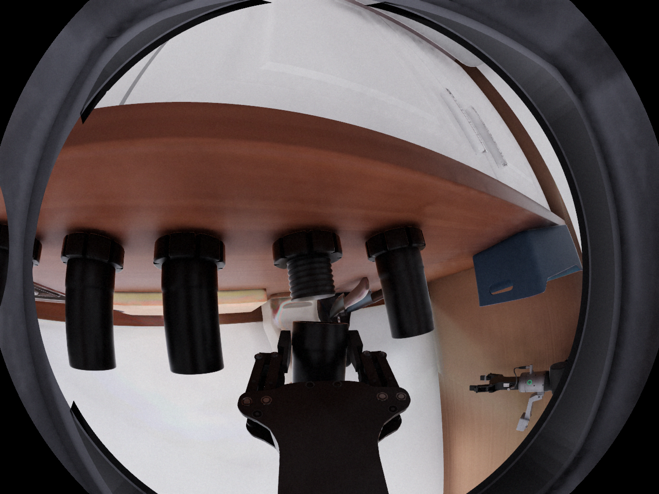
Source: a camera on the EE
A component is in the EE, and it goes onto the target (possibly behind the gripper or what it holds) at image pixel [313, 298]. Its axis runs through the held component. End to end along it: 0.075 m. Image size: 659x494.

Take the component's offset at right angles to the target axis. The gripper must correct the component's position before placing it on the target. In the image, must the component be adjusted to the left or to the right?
To the left
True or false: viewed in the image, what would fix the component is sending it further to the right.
False
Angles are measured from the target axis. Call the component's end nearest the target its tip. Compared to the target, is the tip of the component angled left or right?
Right.
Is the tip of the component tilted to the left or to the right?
The tip is tilted to the right.
